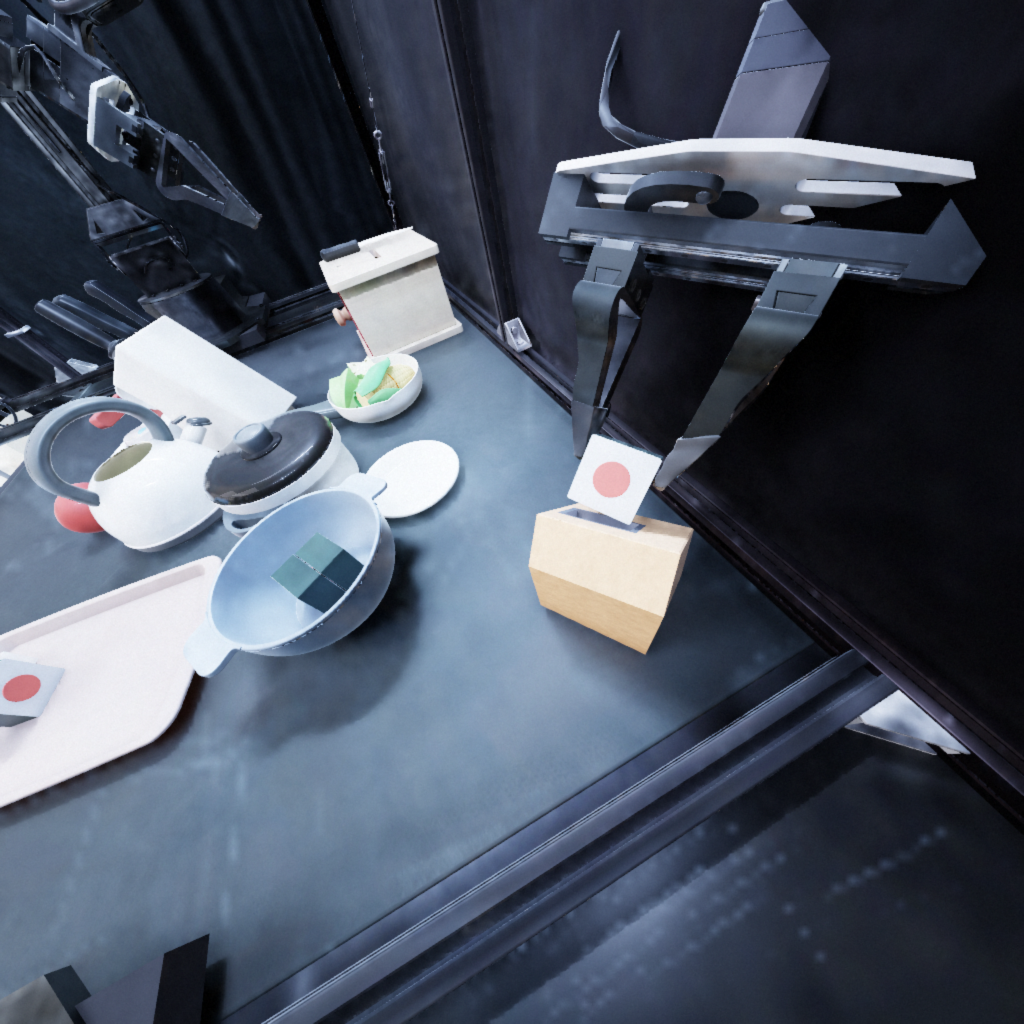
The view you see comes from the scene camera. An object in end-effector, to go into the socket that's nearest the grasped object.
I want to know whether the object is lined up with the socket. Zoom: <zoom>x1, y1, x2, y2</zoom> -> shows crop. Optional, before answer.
<zoom>520, 430, 650, 560</zoom>
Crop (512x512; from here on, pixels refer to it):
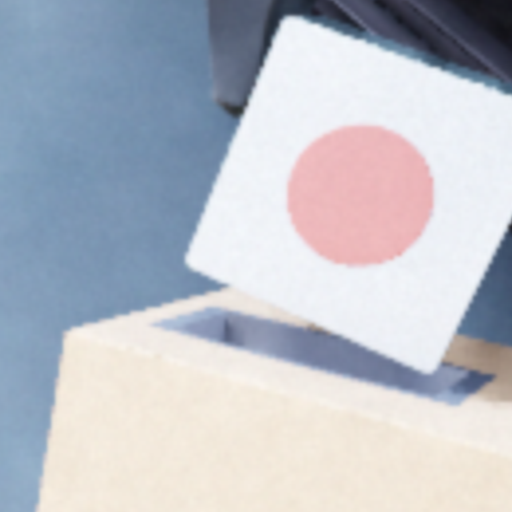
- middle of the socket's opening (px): (320, 350)
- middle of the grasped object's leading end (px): (318, 304)
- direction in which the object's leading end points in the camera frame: [-0.30, 0.88, 0.36]
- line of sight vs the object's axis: 75°
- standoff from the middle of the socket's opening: 6.3 mm
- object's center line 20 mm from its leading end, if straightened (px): (347, 162)
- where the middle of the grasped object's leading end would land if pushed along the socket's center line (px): (310, 347)
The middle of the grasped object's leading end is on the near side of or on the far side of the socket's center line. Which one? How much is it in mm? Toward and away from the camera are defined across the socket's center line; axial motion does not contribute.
Unclear from this view: probably between 5.0 mm to the near side and 6.0 mm to the far side. A closer look or another angle would help.
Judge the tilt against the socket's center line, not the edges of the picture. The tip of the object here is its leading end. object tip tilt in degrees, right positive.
-12
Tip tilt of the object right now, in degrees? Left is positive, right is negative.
+12°
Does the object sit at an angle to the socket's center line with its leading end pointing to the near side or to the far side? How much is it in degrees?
5° to the far side
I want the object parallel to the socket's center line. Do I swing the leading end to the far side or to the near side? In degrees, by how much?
5° to the near side
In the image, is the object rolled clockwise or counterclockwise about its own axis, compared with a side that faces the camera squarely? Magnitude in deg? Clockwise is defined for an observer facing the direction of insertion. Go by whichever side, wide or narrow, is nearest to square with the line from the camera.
6° clockwise
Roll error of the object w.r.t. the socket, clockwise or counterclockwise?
counterclockwise
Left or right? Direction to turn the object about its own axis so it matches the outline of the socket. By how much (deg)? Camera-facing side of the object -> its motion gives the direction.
8° left
